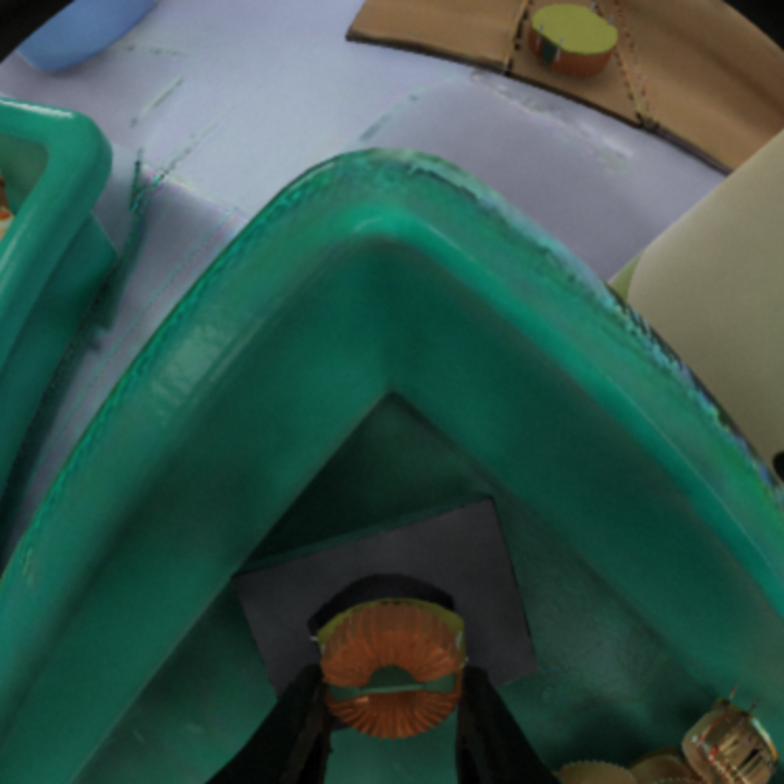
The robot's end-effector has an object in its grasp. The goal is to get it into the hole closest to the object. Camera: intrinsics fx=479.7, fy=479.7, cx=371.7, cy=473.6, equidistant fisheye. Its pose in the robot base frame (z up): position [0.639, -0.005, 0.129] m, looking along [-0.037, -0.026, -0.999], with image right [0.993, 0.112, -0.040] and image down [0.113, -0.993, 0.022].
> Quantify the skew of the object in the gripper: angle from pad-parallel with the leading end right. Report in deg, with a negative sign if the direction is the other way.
0

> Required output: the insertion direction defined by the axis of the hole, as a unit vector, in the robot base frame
[0.00, 0.00, -1.00]

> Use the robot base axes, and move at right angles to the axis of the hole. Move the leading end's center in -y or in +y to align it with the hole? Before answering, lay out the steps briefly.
Move right ≈ -0.8 mm, along [0.99, 0.11, 0.00]
Move away from the camera ≈ -2.2 mm, along [0.11, -0.99, 0.00]
y: -0.8 × 0.11 + -2.2 × -0.99 = 2.1 mm
So: +y

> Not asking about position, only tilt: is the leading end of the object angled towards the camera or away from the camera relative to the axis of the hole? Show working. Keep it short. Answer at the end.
If it were straight, the object would be seen about 22° from end-on
It's seen about 31° from end-on
Its back end leans 31 - 22 = 9° away from the camera, so its leading end points towards the camera
So: Towards

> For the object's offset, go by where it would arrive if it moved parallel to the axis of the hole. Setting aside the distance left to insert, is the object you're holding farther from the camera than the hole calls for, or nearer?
Farther

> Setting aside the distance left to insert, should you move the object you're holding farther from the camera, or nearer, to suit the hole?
Nearer

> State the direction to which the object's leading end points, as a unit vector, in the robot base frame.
[0.01, 0.16, -0.99]

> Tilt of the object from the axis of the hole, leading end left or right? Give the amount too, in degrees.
Right, 2°

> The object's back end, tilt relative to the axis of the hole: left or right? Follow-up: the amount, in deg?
Left, 2°
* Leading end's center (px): (391, 651)
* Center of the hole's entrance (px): (388, 636)
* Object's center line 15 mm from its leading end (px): (389, 689)
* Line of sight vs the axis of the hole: 21°
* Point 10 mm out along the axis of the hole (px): (388, 652)
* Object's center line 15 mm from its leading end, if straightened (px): (391, 679)
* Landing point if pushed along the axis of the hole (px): (391, 644)
